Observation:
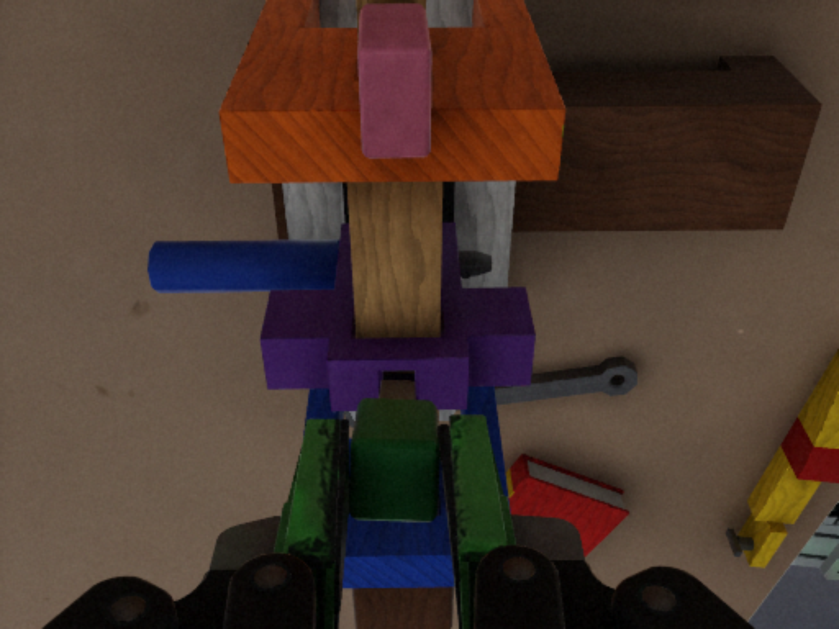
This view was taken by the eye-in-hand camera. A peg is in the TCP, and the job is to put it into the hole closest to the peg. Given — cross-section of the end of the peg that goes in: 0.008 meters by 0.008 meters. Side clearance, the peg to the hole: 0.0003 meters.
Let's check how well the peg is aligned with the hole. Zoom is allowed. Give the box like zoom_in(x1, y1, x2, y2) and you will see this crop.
zoom_in(250, 230, 570, 550)
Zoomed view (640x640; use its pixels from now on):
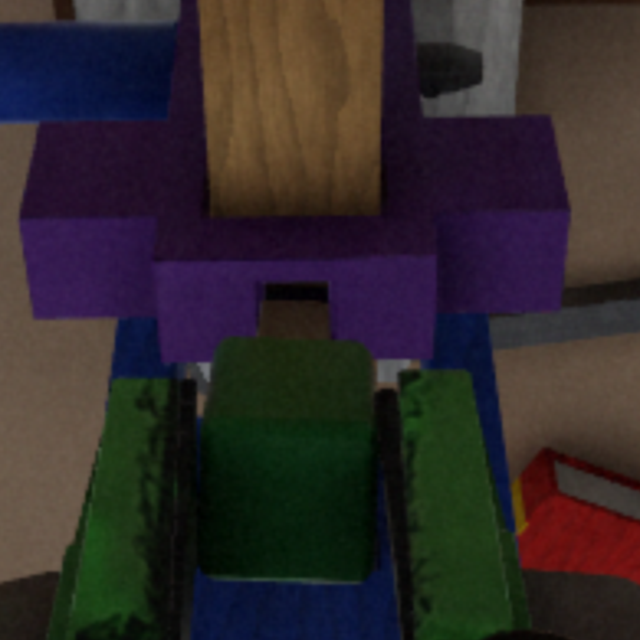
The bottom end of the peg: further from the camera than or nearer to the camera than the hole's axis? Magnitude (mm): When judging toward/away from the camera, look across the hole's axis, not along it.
Nearer, 10.5 mm
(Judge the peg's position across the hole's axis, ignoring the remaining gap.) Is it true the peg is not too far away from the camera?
Yes
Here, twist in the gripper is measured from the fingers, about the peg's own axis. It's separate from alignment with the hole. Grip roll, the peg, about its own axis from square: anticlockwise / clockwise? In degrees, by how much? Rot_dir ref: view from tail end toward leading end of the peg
Clockwise, 2°
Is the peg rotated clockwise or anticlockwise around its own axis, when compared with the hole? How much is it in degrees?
Clockwise, 3°
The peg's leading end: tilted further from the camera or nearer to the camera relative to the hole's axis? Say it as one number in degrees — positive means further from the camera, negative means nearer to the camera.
+24
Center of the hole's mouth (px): (296, 311)
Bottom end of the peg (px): (294, 320)
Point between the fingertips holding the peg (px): (287, 457)
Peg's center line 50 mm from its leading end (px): (288, 498)
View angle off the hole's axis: 42°
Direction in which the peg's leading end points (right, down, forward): [-0.01, -0.23, 0.97]
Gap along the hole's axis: 13.2 mm
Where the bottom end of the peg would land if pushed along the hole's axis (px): (294, 249)
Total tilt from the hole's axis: 24°
